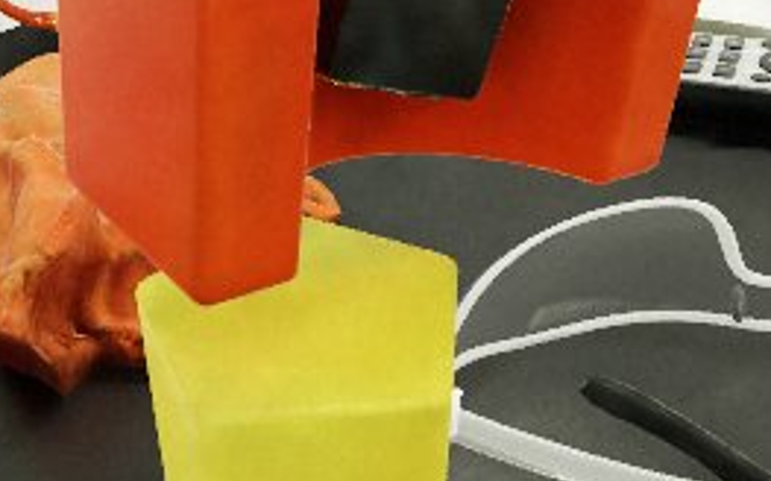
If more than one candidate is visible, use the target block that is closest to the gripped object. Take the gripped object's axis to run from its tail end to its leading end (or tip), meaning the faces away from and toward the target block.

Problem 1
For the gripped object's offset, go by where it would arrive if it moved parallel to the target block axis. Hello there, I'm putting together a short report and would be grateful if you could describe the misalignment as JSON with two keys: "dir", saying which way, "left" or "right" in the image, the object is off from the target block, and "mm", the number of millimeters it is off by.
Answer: {"dir": "right", "mm": 7.5}

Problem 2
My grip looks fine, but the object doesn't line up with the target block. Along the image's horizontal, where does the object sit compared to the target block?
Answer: To the right of it.

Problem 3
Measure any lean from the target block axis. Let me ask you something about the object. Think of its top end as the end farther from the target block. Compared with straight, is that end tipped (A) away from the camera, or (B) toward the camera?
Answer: A

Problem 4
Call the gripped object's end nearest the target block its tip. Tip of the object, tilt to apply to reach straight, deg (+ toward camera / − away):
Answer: -6°

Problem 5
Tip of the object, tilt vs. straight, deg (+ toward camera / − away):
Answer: 6°

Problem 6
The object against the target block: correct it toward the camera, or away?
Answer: toward the camera

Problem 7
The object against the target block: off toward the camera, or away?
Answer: away

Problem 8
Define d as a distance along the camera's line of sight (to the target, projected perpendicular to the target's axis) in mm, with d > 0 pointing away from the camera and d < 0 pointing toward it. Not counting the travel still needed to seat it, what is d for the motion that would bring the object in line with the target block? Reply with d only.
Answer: -2.0

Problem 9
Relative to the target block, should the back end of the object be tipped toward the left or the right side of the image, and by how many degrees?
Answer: Toward the left side, 6 degrees
